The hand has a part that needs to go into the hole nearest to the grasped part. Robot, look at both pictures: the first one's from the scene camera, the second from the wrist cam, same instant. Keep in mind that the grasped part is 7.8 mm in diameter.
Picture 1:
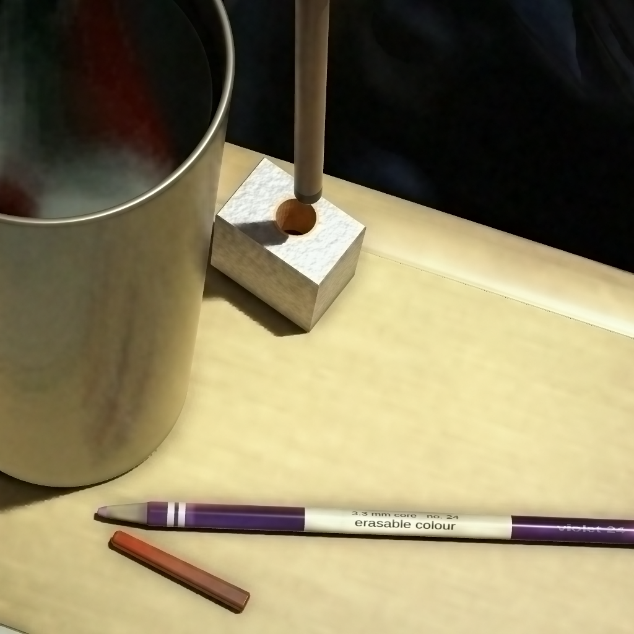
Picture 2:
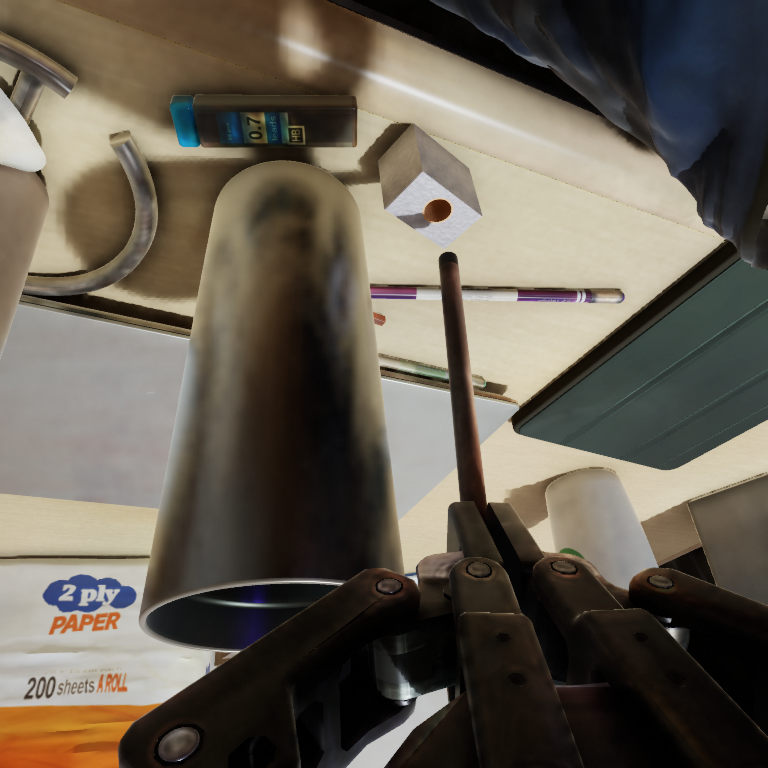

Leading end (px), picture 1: (308, 193)
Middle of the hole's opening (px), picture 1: (296, 216)
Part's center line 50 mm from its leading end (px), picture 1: (309, 110)
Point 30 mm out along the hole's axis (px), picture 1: (304, 170)
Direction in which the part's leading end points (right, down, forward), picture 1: [-0.01, 0.36, 0.93]
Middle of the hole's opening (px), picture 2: (437, 210)
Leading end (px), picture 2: (447, 257)
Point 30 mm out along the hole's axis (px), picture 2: (448, 258)
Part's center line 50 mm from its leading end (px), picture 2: (457, 354)
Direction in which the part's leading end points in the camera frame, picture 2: [-0.01, -0.81, 0.58]
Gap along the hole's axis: 24.6 mm
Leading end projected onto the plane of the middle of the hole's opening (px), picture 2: (439, 218)
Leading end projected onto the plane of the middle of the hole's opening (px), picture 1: (301, 230)
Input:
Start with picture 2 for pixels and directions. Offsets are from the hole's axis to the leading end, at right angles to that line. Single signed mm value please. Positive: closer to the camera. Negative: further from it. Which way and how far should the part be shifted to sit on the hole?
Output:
4.4
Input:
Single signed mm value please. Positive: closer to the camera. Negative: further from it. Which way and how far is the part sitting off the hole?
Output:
-4.4
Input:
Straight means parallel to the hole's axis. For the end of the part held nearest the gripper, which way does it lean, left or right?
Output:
left
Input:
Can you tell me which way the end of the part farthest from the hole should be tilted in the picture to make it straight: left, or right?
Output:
Right
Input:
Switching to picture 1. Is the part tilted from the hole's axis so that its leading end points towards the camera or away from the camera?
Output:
Away
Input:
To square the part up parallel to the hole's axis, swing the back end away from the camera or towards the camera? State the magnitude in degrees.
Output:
Away, 2 deg
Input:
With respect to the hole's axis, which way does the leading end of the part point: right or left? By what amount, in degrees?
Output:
Right, 4 deg
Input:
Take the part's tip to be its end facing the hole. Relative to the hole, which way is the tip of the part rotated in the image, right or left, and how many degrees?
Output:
Right, 4 degrees
